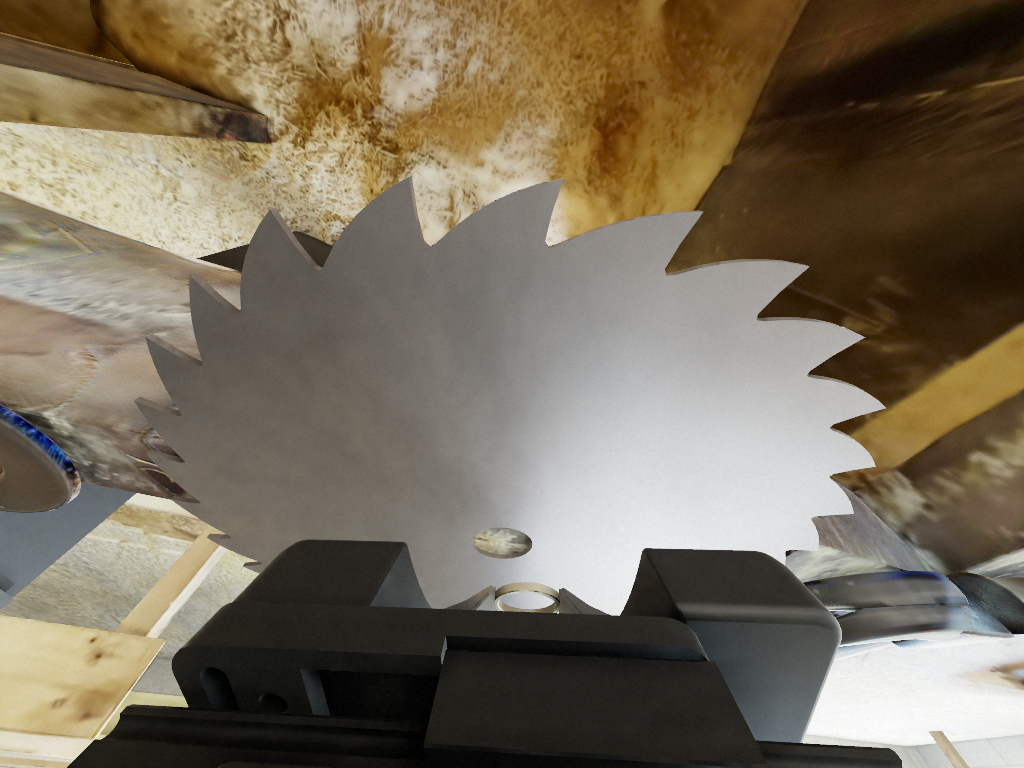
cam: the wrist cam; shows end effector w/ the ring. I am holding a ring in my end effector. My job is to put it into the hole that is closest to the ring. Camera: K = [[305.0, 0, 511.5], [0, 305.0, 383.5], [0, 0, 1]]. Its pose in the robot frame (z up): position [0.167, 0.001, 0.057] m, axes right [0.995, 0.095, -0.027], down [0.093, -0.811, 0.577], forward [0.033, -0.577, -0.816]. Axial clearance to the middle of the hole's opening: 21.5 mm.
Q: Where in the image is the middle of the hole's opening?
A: (502, 544)
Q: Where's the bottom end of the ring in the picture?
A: (527, 597)
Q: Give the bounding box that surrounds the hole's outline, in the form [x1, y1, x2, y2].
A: [471, 527, 532, 558]
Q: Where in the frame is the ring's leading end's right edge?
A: (560, 599)
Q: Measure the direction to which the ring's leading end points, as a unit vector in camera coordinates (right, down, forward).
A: [0.04, -0.56, 0.83]
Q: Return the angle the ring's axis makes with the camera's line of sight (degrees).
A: 69.1 degrees
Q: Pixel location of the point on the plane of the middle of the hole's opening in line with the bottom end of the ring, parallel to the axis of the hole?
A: (526, 549)
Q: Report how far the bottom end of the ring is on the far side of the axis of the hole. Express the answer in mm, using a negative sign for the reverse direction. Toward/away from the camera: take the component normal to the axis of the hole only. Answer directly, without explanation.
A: 4.4
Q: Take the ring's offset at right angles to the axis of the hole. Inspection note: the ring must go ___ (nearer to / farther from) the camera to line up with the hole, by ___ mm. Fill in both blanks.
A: Nearer to, 4.4 mm
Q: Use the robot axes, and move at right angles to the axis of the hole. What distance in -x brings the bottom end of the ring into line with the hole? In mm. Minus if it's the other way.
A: 12.7
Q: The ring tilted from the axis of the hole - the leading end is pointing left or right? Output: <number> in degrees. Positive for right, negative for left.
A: 1.0
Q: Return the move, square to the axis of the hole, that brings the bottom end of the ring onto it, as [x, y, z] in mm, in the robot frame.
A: [-12.7, 3.3, 0.0]
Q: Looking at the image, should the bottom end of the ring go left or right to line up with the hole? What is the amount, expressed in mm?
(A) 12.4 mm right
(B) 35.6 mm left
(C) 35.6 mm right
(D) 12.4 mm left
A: D
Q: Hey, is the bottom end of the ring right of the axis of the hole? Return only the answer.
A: Yes
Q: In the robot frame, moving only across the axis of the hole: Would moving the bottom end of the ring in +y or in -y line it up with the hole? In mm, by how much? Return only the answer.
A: +y, 3.3 mm
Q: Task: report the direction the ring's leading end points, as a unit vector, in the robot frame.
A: [0.02, -0.02, -1.00]
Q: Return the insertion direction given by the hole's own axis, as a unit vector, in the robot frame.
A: [0.00, 0.00, -1.00]
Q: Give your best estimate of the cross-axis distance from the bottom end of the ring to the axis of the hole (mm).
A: 13.2 mm
